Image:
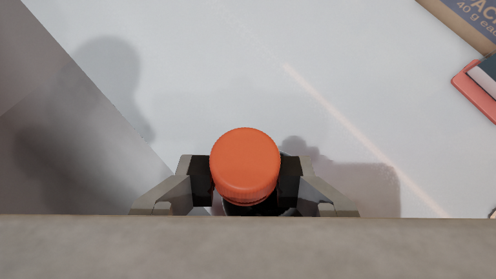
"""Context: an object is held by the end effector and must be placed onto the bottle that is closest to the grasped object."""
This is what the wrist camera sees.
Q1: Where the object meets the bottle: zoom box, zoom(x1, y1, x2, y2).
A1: zoom(140, 100, 310, 270)
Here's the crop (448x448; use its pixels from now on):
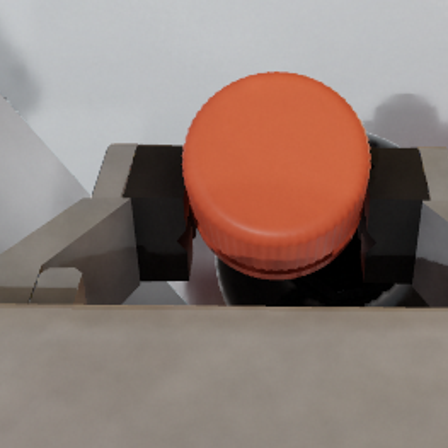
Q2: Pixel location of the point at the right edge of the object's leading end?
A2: [363, 194]
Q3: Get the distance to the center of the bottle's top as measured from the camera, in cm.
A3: 15.4 cm
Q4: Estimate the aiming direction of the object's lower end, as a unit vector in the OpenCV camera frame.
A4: [0.00, 0.41, 0.91]
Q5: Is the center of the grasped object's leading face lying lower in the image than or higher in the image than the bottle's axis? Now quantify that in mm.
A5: higher, 6.0 mm
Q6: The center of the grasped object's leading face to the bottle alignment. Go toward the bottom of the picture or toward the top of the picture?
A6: down
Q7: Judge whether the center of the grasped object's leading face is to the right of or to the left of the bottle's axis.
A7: left
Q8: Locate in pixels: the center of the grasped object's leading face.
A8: [277, 194]
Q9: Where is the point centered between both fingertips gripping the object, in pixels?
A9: [277, 172]
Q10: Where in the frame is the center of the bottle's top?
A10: [349, 232]
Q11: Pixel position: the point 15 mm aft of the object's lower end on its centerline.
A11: [276, 165]
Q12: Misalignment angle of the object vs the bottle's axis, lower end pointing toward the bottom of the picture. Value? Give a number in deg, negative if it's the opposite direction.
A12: 11
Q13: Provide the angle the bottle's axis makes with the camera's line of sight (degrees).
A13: 5°
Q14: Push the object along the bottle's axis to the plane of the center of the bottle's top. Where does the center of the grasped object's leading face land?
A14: [278, 199]
